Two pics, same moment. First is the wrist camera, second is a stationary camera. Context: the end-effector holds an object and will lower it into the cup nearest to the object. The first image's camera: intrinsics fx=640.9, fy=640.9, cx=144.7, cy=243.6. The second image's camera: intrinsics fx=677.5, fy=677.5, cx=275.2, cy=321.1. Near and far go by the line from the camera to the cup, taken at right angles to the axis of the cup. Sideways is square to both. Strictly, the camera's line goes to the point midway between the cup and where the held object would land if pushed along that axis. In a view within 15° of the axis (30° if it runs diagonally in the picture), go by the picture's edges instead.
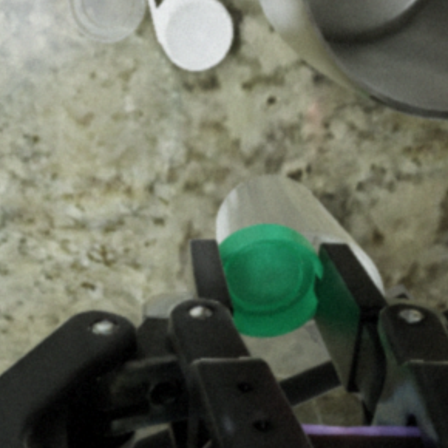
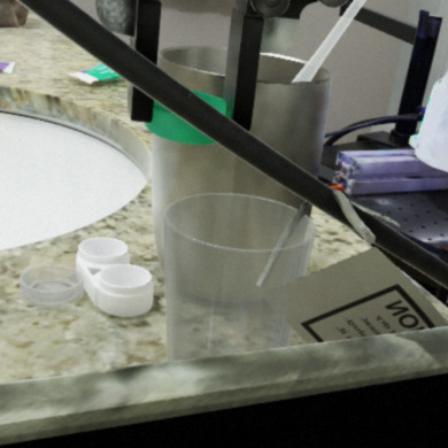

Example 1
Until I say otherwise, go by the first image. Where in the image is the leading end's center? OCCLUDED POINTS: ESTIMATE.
x=262, y=272
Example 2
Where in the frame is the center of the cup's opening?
x=299, y=308
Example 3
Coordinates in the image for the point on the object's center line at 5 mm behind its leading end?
x=264, y=281
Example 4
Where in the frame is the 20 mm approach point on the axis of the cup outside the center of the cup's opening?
x=312, y=341
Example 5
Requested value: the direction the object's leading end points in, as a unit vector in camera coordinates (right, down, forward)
[0.02, -0.47, 0.88]
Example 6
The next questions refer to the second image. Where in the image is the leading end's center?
x=187, y=129
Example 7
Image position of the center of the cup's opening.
x=240, y=219
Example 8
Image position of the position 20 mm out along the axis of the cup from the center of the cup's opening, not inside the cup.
x=246, y=163
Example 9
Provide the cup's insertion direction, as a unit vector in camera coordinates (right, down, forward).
[-0.12, 0.86, 0.49]
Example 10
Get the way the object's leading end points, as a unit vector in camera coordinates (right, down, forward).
[-0.17, 0.81, 0.56]
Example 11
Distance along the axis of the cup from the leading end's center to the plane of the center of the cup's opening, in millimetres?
23.9 mm
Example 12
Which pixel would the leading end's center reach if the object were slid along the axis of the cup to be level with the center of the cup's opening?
x=183, y=194
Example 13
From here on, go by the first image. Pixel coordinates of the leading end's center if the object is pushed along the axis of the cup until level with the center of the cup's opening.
x=252, y=238
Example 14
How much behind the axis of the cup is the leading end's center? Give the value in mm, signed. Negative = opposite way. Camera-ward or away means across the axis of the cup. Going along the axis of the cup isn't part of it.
-28.0
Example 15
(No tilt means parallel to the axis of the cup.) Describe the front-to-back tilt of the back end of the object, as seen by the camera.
Leaning away from the camera
